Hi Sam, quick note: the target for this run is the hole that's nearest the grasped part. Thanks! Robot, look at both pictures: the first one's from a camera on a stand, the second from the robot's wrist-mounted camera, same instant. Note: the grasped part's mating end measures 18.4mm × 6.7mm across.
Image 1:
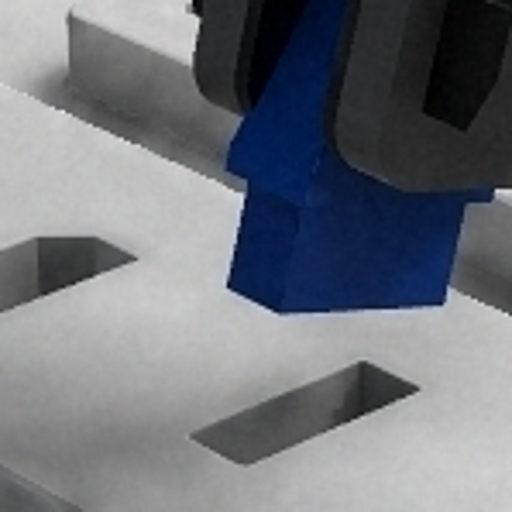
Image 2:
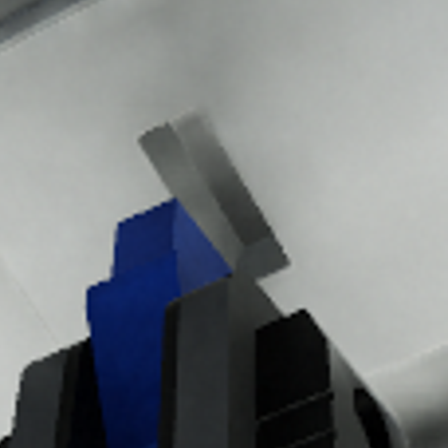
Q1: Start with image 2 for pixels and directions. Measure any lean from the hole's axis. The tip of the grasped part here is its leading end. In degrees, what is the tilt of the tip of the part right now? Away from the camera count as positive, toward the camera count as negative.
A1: -11.7°

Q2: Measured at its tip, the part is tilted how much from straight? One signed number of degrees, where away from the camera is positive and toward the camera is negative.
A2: -11.7°

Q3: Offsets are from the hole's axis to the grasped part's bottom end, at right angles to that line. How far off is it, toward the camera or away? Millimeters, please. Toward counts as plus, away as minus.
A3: -2.8 mm

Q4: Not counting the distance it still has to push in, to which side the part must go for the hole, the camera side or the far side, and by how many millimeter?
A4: To the camera side, 2.8 mm.

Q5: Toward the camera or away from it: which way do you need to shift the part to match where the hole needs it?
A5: Toward

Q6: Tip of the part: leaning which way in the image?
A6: Left
